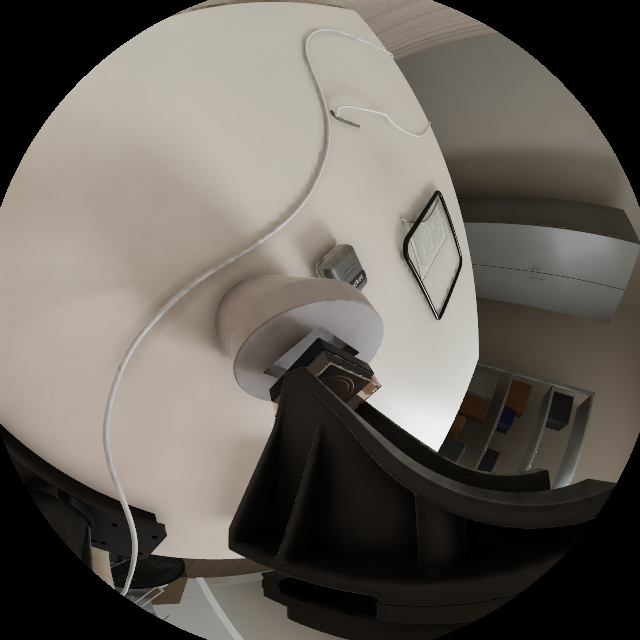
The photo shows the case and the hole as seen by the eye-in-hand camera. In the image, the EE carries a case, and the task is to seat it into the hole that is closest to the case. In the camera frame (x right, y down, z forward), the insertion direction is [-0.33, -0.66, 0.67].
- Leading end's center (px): (320, 376)
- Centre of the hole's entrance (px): (314, 362)
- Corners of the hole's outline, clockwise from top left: (262, 372), (319, 325), (360, 352), (310, 389)
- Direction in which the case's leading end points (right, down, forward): [-0.30, -0.55, 0.78]
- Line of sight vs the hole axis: 57.0 degrees
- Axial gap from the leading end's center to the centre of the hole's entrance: 11 mm
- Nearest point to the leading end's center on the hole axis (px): (320, 378)
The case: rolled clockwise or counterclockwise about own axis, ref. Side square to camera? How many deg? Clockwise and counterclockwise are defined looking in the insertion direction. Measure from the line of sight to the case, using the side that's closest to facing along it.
Counterclockwise, 32.9 degrees
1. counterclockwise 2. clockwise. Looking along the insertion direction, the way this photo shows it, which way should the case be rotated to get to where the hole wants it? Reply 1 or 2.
2
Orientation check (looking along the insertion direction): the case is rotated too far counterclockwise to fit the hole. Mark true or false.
True
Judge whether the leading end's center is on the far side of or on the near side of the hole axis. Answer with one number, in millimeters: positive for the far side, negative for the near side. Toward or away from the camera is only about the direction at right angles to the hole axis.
-2
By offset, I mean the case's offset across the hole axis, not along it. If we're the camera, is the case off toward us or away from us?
toward us
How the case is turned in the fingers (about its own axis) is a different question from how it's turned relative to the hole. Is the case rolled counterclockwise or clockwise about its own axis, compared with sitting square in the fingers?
Counterclockwise
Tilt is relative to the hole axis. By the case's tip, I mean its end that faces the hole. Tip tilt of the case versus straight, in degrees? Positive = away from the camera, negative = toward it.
+9.0°
